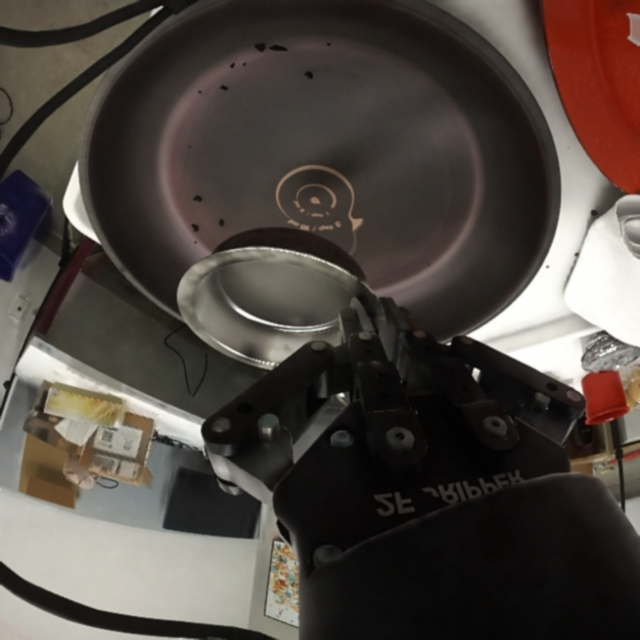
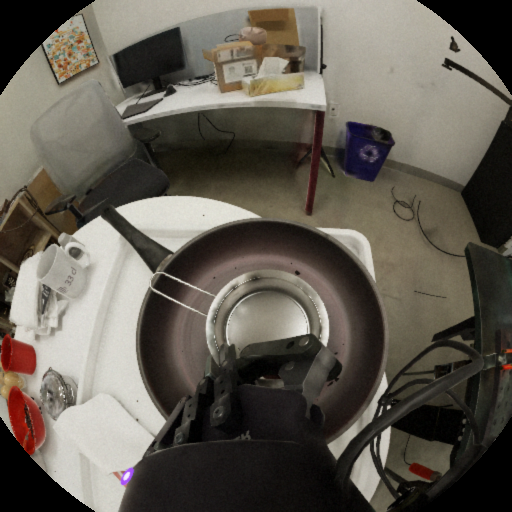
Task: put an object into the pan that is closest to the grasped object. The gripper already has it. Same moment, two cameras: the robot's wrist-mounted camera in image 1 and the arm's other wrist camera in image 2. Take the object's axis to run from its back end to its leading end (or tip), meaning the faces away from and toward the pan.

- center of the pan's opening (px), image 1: (304, 256)
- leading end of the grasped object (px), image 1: (286, 286)
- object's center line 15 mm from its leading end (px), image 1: (281, 309)
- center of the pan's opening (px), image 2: (256, 329)
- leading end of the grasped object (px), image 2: (267, 330)
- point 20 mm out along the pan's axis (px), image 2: (254, 325)
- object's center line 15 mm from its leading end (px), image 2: (267, 328)
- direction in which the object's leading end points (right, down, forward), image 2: [0.06, 0.46, 0.89]
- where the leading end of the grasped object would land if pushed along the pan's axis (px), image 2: (268, 335)
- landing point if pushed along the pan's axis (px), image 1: (296, 239)
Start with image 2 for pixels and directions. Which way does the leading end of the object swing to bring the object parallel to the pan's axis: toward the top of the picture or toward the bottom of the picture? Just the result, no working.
down
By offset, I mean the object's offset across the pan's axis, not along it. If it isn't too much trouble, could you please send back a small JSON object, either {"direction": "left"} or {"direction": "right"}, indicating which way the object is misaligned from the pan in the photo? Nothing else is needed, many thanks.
{"direction": "right"}
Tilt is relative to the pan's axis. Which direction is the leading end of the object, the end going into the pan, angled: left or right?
left
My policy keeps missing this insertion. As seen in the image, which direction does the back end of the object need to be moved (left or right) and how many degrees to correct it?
Left, 2 degrees
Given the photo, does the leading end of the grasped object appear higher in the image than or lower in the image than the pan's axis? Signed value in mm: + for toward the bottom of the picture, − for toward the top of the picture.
7.9
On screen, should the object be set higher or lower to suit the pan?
higher
